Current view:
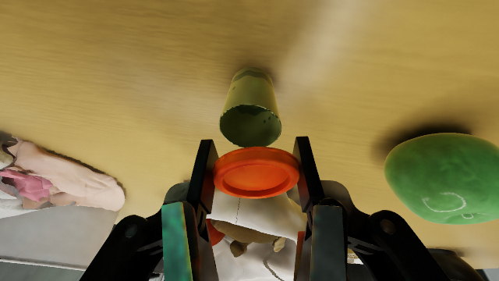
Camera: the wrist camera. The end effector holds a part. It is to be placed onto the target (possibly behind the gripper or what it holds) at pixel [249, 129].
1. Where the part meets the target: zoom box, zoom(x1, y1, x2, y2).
zoom(190, 50, 360, 220)
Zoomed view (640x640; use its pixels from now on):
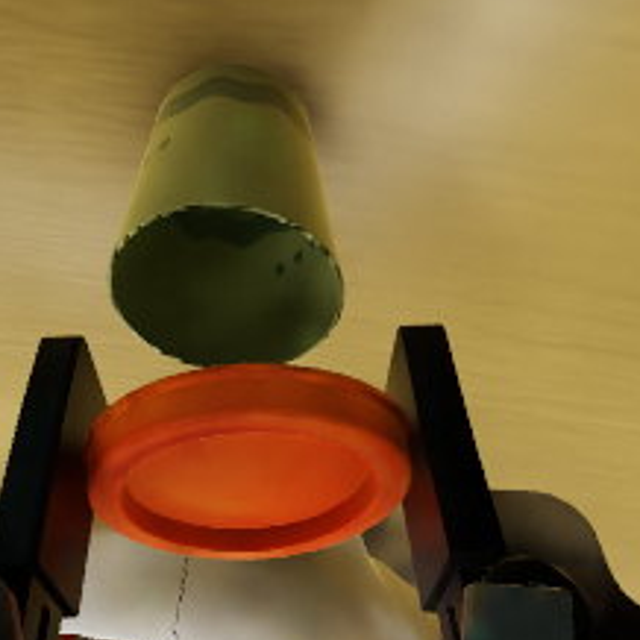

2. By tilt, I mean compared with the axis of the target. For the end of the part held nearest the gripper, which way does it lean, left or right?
right

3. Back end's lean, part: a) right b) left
a

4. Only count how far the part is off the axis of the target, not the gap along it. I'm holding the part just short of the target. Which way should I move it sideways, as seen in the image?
Left.

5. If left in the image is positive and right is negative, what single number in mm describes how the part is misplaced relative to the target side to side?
-7.9 mm

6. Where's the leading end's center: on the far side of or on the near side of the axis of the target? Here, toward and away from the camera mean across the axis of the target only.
Far side

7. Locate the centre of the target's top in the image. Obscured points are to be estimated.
(222, 299)

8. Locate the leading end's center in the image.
(247, 456)

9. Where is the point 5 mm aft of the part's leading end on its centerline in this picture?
(248, 484)

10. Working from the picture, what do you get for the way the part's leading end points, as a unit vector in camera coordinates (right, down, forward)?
[-0.02, -0.77, 0.64]

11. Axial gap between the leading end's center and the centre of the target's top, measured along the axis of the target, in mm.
30.8 mm

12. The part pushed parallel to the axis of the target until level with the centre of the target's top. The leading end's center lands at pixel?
(263, 313)

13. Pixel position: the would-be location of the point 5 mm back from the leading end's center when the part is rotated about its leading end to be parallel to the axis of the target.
(244, 484)
